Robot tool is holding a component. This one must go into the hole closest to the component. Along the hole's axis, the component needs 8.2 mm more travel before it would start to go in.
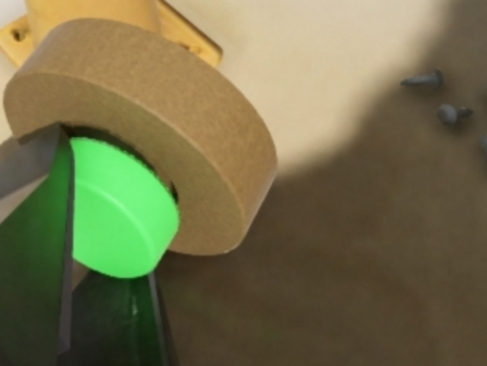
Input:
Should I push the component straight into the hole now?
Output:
Not yet. Swing the component's rear end 8 deg away from the viewer, pivoting on its leading end. Move the component 2.6 mm to the left and 7.1 mm away from the viewer. Then slide it straight in.

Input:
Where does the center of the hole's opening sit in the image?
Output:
(113, 169)

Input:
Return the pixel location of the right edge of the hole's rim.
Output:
(174, 210)

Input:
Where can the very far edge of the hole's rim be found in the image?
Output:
(99, 192)

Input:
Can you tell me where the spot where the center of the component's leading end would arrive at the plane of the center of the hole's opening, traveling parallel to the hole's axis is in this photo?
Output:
(130, 164)

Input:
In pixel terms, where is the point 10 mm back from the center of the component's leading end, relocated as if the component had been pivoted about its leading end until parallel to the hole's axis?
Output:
(90, 226)
